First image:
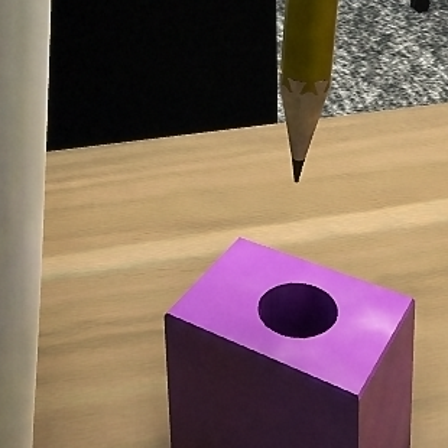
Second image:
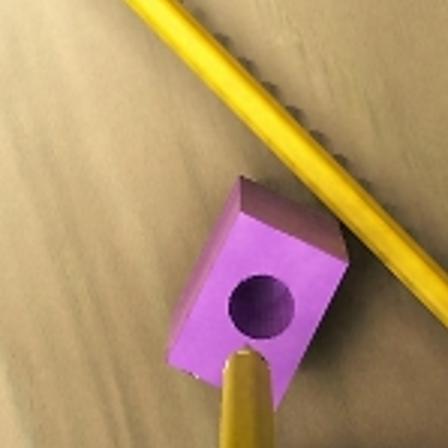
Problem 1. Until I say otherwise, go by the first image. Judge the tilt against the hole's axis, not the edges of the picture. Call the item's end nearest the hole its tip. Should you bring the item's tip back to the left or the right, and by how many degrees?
The right, 4.7°

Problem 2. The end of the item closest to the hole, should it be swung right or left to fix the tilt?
It should be swung right.

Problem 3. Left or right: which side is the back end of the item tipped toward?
Right

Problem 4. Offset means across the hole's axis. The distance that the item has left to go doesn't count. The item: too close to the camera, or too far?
Too far

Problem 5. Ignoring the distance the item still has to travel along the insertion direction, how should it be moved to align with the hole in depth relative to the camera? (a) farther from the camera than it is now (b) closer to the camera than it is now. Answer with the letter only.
b

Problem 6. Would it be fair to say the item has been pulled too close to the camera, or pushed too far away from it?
pushed
